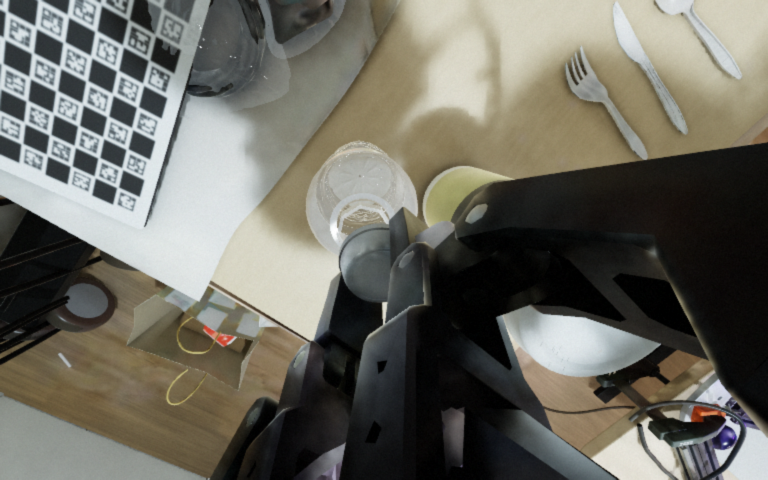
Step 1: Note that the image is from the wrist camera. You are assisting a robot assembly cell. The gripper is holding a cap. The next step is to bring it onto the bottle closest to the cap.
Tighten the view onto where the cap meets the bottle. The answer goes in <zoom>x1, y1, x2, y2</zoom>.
<zoom>310, 180, 470, 340</zoom>
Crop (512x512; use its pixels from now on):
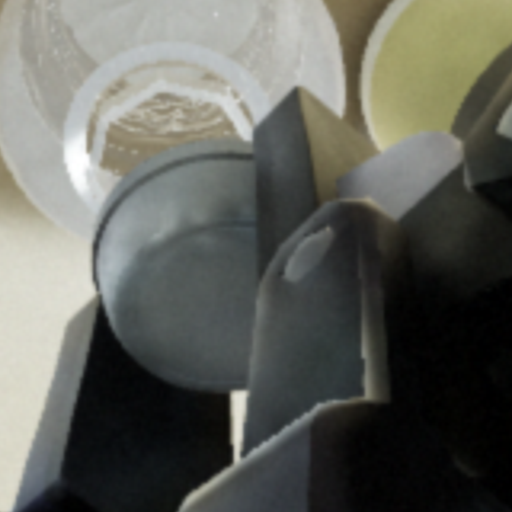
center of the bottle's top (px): [174, 168]
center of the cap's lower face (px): [218, 248]
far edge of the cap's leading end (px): [230, 346]
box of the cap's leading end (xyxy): [91, 137, 342, 346]
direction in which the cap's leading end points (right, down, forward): [-0.11, -0.51, 0.85]
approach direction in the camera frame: [-0.08, -0.34, 0.94]
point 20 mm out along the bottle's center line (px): [179, 221]
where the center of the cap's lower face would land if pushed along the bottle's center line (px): [208, 189]
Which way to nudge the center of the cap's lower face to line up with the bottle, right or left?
left
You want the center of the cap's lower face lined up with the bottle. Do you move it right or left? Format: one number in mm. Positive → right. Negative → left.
-4.3
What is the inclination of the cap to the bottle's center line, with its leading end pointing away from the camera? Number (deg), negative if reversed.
-11
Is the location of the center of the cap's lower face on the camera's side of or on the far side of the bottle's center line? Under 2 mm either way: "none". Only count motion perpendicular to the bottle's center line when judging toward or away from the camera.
far side
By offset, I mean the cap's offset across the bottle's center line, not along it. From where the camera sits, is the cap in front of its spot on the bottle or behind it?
behind
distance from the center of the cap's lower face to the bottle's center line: 5.6 mm
